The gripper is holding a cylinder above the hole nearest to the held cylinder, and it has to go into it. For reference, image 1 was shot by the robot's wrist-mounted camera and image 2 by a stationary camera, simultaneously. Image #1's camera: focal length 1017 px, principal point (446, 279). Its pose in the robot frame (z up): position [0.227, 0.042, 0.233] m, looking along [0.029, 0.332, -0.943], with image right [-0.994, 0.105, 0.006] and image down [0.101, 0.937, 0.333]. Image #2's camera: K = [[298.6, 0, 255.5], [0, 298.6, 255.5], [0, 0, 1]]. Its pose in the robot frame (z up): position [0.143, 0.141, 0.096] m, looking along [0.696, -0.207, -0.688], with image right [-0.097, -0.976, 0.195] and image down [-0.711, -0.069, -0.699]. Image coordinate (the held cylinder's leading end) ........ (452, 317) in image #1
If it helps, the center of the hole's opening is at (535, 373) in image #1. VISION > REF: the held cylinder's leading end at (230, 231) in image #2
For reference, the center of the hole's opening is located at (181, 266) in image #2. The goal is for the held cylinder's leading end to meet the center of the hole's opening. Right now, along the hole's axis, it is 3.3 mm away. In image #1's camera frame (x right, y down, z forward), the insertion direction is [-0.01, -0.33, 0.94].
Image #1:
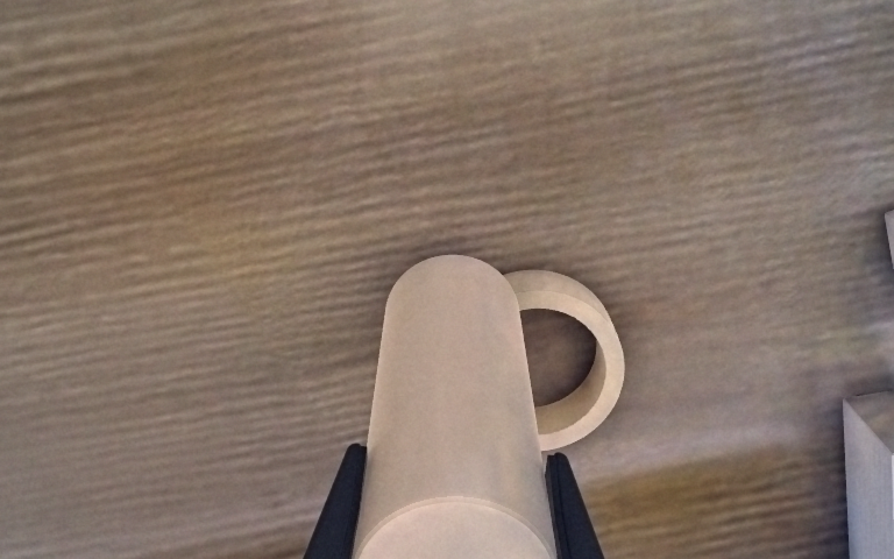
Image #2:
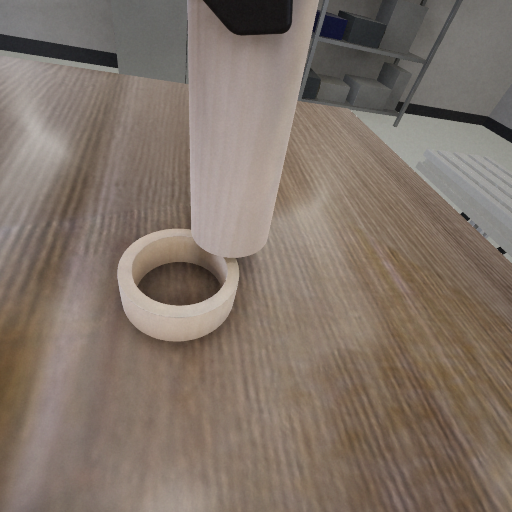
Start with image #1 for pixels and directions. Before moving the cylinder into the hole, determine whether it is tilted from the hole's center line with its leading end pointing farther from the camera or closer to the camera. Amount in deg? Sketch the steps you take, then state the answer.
Leading end at (452, 317)
50 mm back along its center line: (453, 434)
If it were straight, that would be at (455, 419)
The difference has a component of 14.4 px farther from the camera
At about 4.97 px/mm, that's 14.4 / 4.97 = 2.9 mm
Its rear end leans asin(2.9 / 50) = 3° that way, so its leading end points closer to the camera
Answer: 3° closer

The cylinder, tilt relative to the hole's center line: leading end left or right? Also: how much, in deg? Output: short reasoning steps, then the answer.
Leading end at (452, 317)
50 mm back along its center line: (453, 434)
If it were straight, that would be at (455, 419)
The difference has a component of 3.6 px left
At about 5.54 px/mm, that's 3.6 / 5.54 = 0.6 mm
Its rear end leans asin(0.6 / 50) = 1° that way, so its leading end points right
Answer: 1° right

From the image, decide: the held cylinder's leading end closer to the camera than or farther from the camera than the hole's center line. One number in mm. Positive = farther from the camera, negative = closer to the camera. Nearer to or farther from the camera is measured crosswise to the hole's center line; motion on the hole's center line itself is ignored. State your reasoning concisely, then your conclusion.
Image #1: leading end at (452, 317), hole at (535, 373)
Image #2: leading end at (230, 231), hole at (181, 266)
Let g be the gap along the axis, d the offset away from image #1's camera, and s the offset to the right in image #1
s ≈ -17.4 mm
In image #1 it looks -16.2 mm out along the axis: 0.43 g + 0.9 d + 0.08 s = -16.2
In image #2 it looks 14.8 mm out along the axis: 0.67 g + 0.02 d - 0.74 s = 14.8
Solving: g = 3.4 mm, d = -18.1 mm
Answer: -18.1
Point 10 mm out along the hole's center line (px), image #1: (539, 392)
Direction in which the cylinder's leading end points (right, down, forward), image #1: [0.00, -0.39, 0.92]
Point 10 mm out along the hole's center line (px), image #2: (182, 246)
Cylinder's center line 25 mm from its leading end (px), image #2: (235, 174)
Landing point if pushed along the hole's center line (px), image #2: (229, 237)
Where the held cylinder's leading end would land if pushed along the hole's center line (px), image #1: (452, 311)

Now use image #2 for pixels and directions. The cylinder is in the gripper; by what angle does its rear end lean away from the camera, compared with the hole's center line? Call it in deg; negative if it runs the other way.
0

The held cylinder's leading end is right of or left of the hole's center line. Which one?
Right

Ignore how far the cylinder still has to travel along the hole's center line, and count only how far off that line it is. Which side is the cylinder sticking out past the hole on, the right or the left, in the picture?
right
